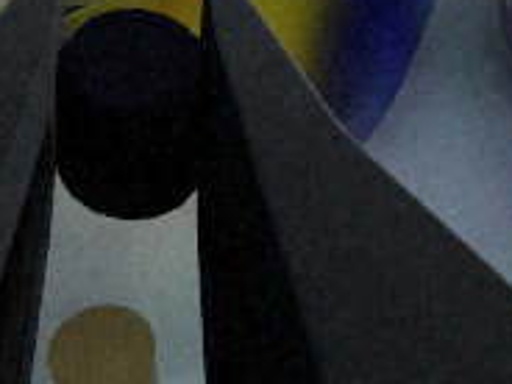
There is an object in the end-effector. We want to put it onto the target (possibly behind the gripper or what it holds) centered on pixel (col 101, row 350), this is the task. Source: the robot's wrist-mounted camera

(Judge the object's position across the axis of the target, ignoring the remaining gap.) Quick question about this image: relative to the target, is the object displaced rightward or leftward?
It's displaced rightward.
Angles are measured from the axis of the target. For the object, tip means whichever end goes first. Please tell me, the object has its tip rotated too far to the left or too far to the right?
Too far to the left.
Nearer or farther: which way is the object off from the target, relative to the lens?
Farther
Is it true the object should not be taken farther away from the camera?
Yes
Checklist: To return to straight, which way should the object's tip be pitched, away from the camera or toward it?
The tip should be pitched 9.1° toward the camera.
